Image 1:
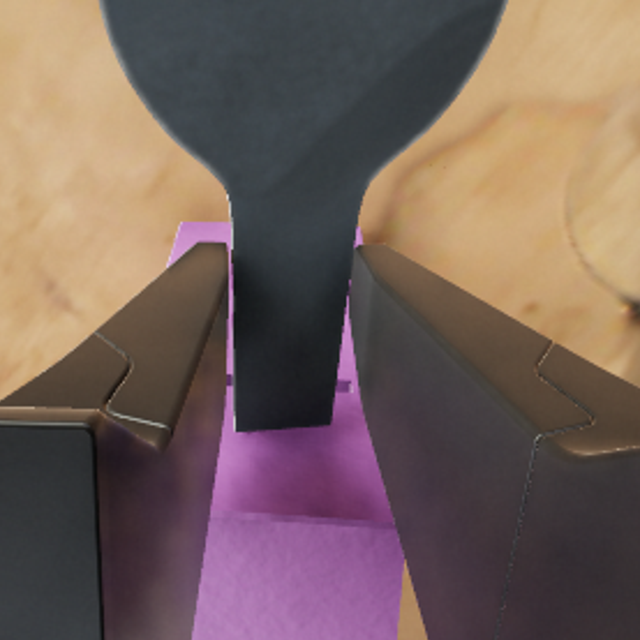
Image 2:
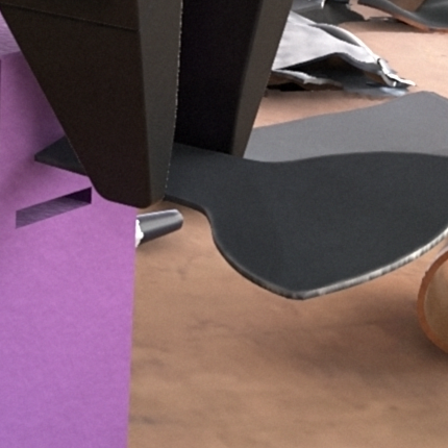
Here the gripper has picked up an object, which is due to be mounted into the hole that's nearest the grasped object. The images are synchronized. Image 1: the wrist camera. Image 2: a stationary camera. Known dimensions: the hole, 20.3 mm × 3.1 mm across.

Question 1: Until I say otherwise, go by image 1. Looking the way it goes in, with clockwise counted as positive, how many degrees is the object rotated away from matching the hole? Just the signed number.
-13.0

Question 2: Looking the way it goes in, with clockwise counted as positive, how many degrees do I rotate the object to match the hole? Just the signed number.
+13.0

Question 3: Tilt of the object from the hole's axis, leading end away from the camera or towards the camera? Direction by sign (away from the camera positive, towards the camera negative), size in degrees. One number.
-0.8

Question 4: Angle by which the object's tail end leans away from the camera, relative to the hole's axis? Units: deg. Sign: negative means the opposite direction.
0.8

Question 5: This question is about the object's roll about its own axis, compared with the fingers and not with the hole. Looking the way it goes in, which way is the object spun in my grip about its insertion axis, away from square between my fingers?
Counterclockwise

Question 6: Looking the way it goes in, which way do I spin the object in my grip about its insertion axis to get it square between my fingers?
Clockwise

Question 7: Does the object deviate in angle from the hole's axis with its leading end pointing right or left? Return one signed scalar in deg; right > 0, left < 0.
-1.9

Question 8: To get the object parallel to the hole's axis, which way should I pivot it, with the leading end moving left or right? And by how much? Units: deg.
1.9° right

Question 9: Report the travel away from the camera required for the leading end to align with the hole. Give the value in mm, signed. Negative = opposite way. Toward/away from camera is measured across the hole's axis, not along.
11

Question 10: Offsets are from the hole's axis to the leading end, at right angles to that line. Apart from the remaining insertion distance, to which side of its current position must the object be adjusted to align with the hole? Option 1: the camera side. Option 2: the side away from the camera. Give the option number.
2

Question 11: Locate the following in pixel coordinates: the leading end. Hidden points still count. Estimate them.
[282, 426]

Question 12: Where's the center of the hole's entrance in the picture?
[284, 383]

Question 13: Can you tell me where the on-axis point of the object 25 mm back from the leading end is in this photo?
[291, 268]

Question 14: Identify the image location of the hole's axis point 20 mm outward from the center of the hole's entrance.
[286, 267]

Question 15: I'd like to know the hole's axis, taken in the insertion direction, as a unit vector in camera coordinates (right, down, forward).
[0.03, 0.92, 0.38]

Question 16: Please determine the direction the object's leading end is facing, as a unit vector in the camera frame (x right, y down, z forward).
[-0.01, 0.93, 0.37]

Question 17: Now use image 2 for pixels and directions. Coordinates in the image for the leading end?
[60, 141]

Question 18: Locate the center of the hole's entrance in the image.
[54, 207]

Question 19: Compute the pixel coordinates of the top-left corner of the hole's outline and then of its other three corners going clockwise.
[16, 210], [92, 186], [91, 203], [15, 229]

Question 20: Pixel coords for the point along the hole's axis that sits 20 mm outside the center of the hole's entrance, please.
[151, 231]

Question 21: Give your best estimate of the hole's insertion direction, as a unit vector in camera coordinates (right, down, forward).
[-0.83, -0.17, 0.53]

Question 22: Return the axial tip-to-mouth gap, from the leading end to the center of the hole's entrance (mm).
1

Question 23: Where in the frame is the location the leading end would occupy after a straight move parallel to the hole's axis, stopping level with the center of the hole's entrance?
[57, 140]

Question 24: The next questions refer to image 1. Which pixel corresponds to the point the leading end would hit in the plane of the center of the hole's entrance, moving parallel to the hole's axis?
[282, 431]

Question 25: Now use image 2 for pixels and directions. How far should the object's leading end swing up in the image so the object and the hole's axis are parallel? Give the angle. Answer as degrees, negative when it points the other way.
-1.4

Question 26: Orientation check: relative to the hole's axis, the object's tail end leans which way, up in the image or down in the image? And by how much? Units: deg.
1.4° down
